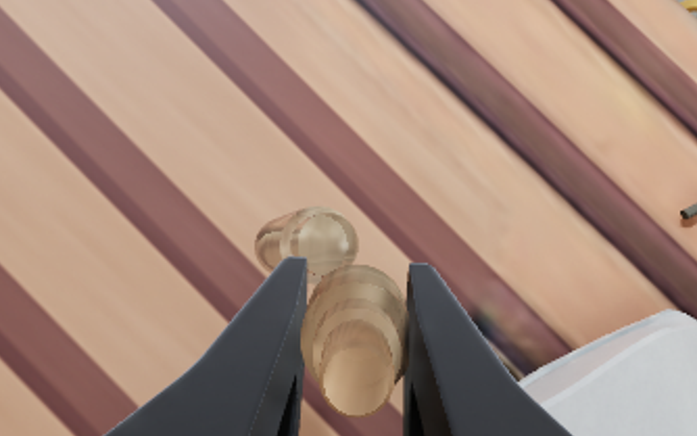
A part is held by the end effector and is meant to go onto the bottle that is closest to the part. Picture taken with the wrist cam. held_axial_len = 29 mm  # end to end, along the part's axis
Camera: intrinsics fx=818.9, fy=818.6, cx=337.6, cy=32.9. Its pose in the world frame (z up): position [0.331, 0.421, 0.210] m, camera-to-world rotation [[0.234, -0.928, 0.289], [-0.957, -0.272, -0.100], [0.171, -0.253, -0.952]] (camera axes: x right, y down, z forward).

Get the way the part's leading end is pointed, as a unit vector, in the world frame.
[0.19, -0.16, -0.97]

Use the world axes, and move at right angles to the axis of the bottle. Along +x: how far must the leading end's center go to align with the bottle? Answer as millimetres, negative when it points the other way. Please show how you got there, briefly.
Move right ≈ -0.2 mm, along [0.24, -0.97, 0.00]
Move toward the bottom of the picture ≈ -9.7 mm, along [-0.97, -0.24, 0.00]
x: -0.2 × 0.24 + -9.7 × -0.97 = 9.4 mm
So: 9.4

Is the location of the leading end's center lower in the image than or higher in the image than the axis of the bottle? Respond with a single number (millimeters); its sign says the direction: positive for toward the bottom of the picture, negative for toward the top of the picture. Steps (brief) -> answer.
Leading end at x=357, y=315, bottle at x=328, y=244
Gap along the axis ≈ 23.6 mm
Pushed straight on, it lands at x=329, y=305
Its miss has a component of 60.5 px toward the bottom of the picture
Scale that way ≈ 6.23 px/mm
Offset = 60.5 / 6.23 = 9.7 mm
So: 9.7

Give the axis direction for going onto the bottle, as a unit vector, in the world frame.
[0.00, 0.00, -1.00]

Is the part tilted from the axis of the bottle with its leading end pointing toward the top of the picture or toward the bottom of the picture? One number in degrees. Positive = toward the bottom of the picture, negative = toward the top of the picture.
-9

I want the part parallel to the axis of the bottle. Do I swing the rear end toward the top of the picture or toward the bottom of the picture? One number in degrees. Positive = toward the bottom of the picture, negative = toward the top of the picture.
-9

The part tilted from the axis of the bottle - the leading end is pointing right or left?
right

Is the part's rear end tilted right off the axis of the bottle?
no
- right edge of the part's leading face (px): x=407, y=317
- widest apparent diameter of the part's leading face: 104 px
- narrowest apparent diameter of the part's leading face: 100 px
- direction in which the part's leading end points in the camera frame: [0.03, 0.11, 0.99]
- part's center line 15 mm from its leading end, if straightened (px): x=381, y=325
